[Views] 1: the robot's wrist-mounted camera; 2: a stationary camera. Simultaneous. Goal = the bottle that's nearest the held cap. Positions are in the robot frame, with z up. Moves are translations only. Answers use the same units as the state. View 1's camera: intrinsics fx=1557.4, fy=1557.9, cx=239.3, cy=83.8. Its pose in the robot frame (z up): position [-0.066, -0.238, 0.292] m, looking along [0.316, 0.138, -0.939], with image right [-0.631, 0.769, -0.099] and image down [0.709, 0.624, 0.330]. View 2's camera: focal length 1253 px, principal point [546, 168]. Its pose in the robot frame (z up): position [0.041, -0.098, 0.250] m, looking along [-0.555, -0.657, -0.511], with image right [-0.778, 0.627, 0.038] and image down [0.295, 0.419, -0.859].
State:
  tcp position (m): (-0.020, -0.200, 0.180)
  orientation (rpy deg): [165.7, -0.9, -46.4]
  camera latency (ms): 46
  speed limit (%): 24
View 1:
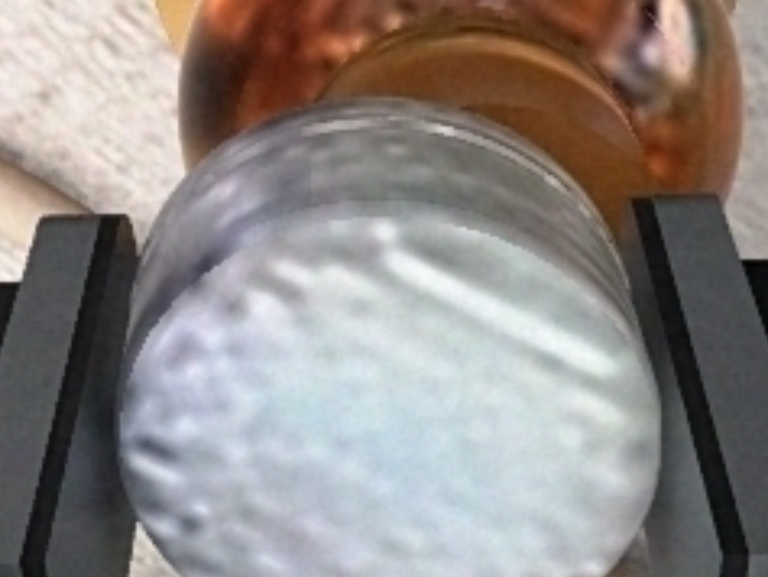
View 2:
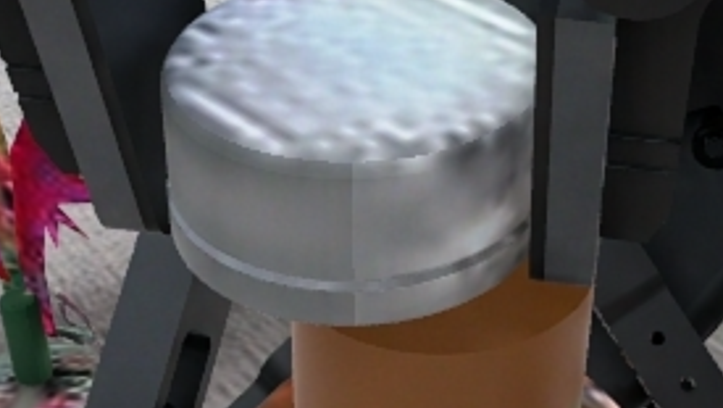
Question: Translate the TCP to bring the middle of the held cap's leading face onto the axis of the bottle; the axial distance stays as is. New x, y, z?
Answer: (-0.026, -0.193, 0.180)
